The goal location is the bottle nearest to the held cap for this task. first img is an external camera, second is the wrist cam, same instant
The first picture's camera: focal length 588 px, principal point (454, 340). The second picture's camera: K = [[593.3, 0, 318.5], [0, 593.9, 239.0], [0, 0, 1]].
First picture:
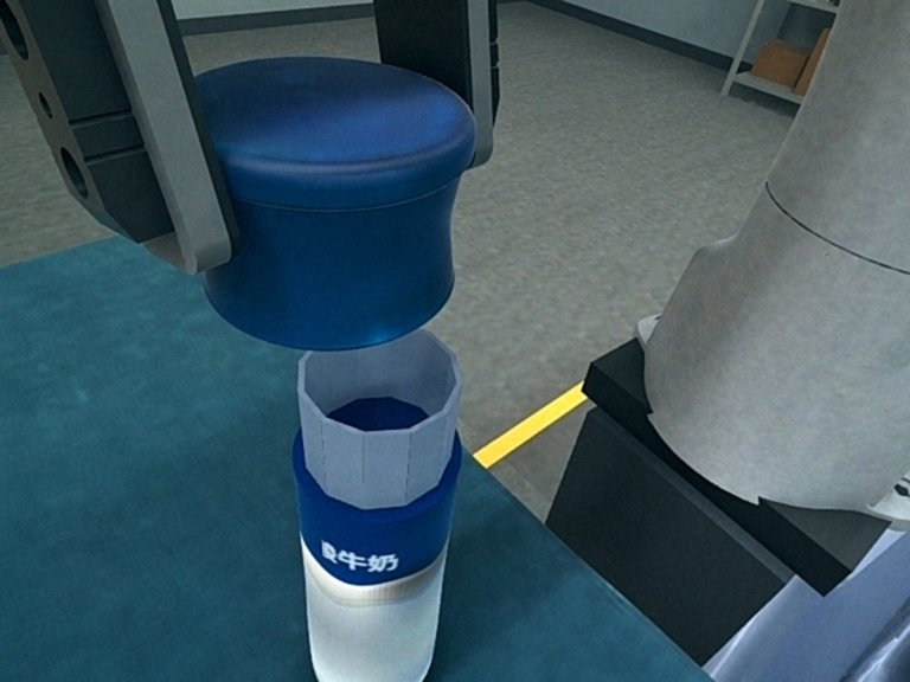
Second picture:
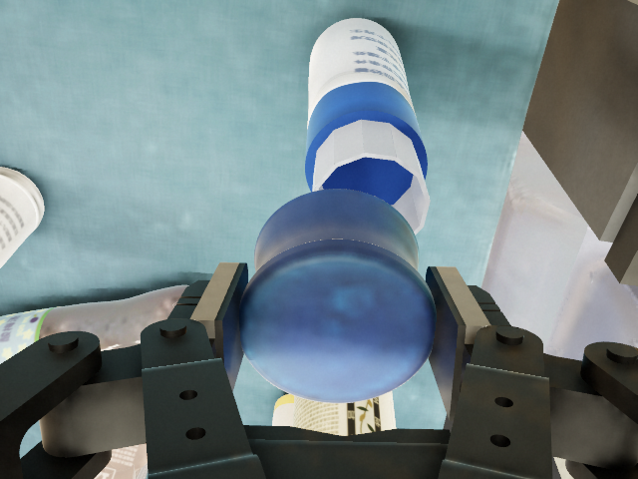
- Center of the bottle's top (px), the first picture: (380, 372)
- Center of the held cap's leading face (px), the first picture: (333, 270)
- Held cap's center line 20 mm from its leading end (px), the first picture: (328, 173)
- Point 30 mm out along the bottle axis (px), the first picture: (383, 270)
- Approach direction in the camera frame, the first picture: [-0.10, 0.74, 0.66]
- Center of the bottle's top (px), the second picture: (370, 207)
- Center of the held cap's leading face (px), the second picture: (336, 260)
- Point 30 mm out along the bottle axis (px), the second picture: (375, 258)
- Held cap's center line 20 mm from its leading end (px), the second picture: (336, 304)
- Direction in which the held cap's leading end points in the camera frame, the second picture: [0.02, -0.53, 0.85]
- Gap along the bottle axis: 34.1 mm
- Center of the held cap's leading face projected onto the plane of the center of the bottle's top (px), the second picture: (336, 202)
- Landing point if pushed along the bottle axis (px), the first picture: (338, 391)
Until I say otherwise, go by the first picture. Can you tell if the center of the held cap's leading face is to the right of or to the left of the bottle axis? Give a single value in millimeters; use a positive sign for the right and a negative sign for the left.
-9.8
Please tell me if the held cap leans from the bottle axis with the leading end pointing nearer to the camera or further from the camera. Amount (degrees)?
0.4° nearer
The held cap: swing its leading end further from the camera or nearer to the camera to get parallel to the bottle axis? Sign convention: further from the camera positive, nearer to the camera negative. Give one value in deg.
+0.4
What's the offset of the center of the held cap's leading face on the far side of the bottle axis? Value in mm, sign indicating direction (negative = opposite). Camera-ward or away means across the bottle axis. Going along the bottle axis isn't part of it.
-6.0
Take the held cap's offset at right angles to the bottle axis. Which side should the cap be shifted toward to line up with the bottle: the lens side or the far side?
the far side
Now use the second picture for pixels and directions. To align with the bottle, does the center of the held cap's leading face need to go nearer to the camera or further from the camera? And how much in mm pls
2.6 mm further
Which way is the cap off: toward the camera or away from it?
Toward the camera, 2.6 mm.
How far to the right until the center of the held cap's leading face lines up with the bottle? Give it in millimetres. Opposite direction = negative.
+11.2
